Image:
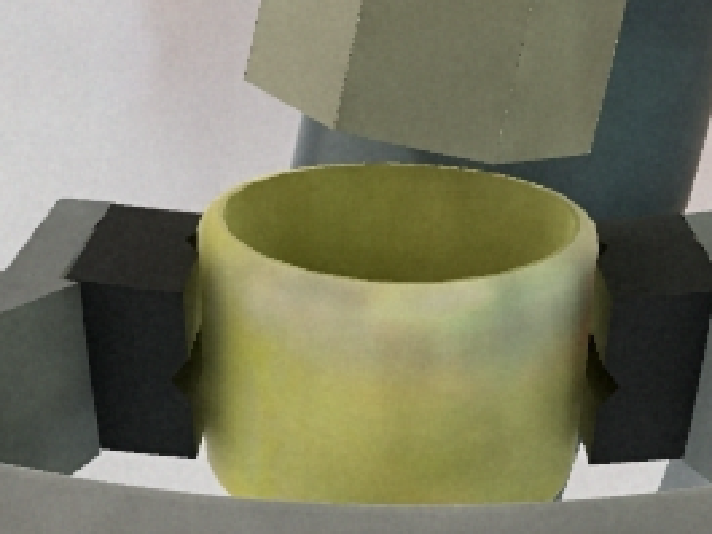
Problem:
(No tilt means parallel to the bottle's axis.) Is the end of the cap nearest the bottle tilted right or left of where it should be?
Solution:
left
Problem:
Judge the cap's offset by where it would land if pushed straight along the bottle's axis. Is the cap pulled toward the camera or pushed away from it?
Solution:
pushed
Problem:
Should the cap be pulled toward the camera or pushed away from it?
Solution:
pulled
